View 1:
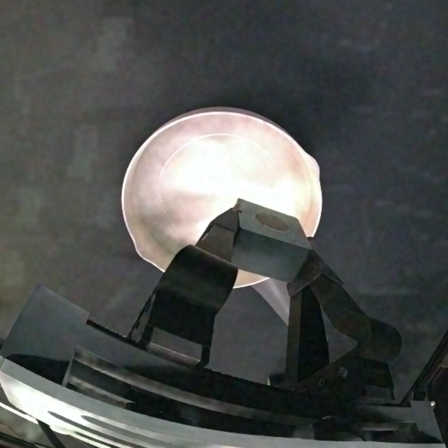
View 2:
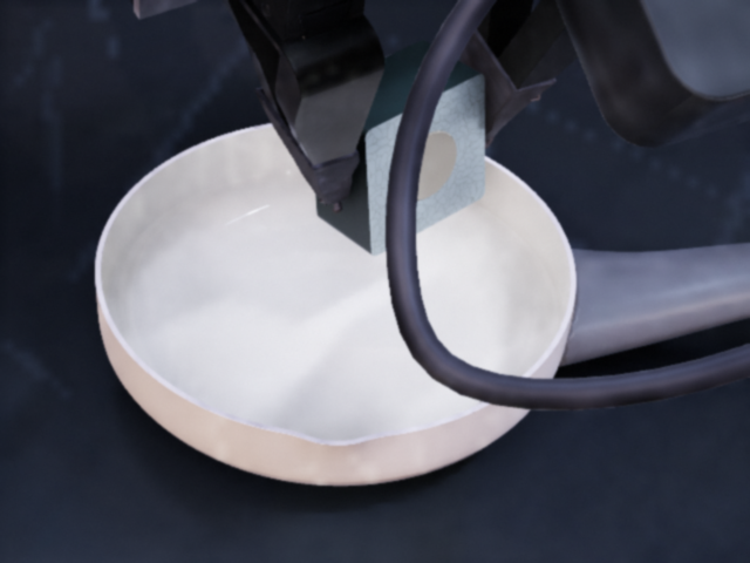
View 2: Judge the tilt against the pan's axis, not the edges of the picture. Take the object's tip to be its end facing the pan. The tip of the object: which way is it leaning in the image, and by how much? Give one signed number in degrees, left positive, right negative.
-5.2°
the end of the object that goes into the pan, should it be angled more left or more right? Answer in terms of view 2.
left
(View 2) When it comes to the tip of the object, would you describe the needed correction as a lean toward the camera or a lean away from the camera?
Away
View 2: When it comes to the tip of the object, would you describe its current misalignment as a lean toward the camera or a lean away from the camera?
Toward
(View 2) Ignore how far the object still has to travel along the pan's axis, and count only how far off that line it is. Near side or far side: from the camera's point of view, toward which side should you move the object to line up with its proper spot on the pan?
Near side
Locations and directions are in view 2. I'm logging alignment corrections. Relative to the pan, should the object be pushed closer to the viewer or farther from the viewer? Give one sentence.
It should be pushed closer to the viewer.
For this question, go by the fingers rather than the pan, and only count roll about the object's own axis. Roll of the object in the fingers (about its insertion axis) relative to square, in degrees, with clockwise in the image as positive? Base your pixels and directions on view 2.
-9.4°
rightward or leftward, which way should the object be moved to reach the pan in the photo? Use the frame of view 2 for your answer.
leftward
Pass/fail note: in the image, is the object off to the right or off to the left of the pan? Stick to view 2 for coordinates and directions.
Off to the right
